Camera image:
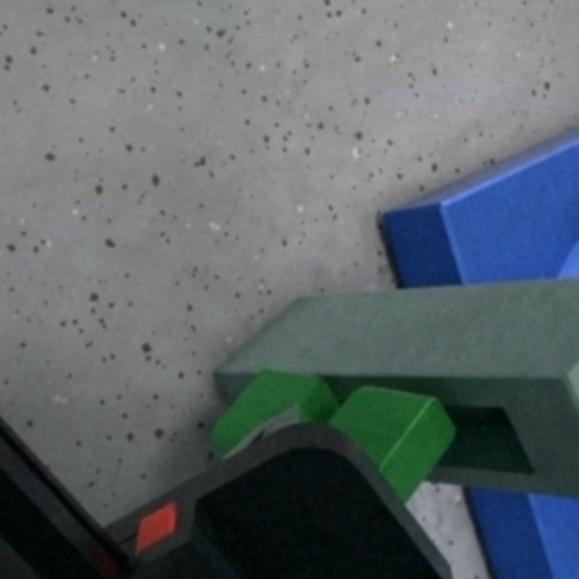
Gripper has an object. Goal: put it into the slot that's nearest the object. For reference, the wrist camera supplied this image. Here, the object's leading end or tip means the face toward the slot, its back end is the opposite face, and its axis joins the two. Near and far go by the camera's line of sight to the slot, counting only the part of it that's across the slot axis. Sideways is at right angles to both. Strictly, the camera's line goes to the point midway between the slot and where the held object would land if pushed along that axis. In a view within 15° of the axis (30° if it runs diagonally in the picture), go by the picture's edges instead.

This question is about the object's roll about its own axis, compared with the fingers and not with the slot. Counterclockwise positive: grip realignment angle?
+6°

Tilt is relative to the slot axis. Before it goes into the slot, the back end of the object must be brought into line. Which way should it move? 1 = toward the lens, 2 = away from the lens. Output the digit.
1

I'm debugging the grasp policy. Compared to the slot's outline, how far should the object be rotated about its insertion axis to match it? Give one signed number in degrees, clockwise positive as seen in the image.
-6°

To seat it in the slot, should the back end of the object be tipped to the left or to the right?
left

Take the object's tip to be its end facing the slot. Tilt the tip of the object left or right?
Right

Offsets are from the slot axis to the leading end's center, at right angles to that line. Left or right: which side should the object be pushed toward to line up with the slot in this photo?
right

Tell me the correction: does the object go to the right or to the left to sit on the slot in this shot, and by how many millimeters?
To the right, 13 millimeters
